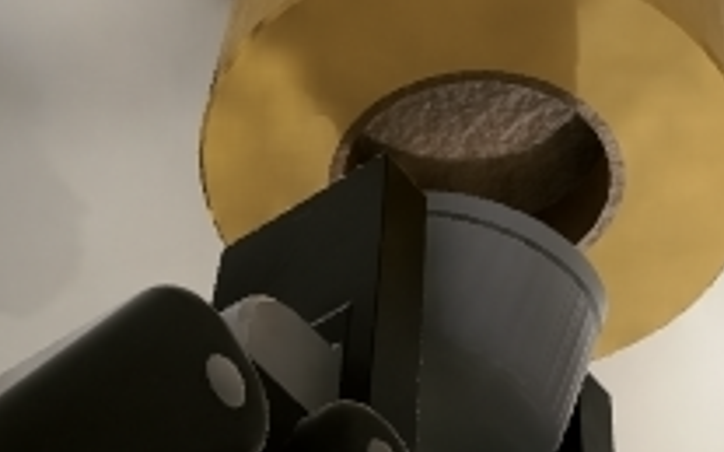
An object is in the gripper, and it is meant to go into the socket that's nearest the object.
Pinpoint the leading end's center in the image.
(474, 277)

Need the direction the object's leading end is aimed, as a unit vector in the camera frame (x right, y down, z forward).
[0.34, -0.74, 0.58]

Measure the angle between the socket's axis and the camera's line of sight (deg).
40°

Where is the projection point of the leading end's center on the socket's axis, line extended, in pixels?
(469, 283)

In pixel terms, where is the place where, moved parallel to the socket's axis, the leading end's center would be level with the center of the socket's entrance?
(479, 179)

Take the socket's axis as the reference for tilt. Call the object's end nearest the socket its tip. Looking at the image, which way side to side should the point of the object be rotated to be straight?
Left

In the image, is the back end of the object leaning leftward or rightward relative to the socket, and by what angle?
Leftward, 16°

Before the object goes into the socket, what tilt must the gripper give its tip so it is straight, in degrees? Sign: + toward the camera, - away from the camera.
-13°

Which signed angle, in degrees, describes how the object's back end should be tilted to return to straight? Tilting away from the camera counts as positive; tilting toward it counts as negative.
-13°
